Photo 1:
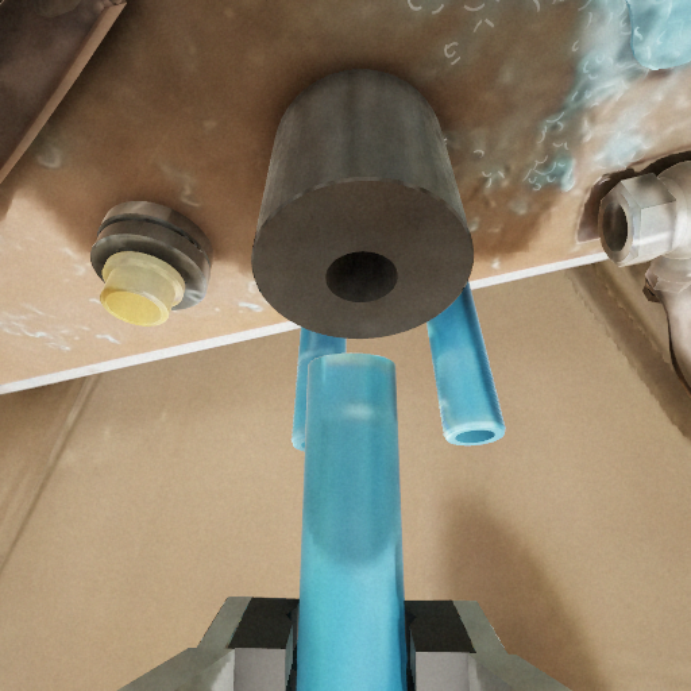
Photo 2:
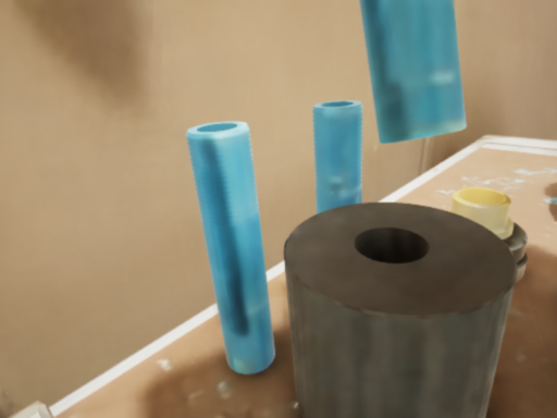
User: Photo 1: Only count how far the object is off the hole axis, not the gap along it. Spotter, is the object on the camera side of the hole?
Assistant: Yes
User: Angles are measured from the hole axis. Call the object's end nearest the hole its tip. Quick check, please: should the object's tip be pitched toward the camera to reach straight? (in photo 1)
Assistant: No
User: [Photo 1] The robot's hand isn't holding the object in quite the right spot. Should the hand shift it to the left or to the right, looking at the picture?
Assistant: It should shift it to the right.
